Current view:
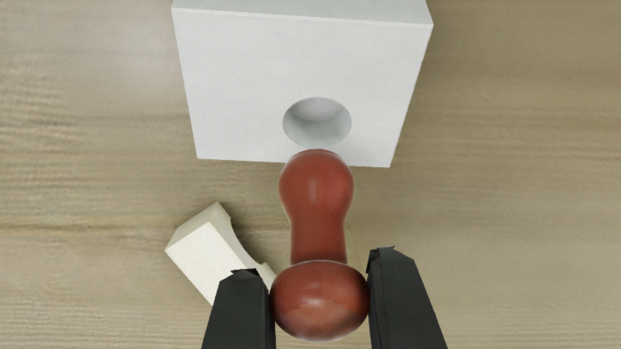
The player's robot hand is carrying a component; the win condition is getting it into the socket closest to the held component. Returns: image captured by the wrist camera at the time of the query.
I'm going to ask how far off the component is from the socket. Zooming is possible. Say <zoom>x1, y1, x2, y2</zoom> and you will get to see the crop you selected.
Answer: <zoom>110, 19, 440, 349</zoom>
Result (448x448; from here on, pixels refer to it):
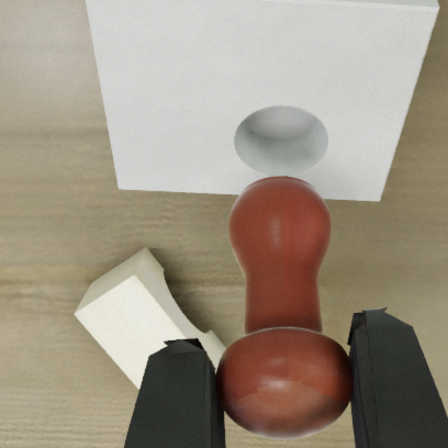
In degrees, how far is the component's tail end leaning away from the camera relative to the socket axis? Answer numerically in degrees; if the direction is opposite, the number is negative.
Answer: 1
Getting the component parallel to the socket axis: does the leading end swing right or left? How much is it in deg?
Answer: 1° right
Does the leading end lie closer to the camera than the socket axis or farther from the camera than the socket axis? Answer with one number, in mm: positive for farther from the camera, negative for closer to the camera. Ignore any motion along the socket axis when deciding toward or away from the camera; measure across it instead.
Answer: -1
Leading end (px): [279, 204]
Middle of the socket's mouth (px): [281, 142]
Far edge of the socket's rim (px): [281, 175]
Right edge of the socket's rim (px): [328, 141]
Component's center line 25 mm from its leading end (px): [281, 287]
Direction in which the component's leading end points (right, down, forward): [-0.01, -0.77, 0.64]
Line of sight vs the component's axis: 49°
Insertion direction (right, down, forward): [0.00, -0.75, 0.66]
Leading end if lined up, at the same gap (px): [282, 205]
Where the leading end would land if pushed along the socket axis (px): [278, 141]
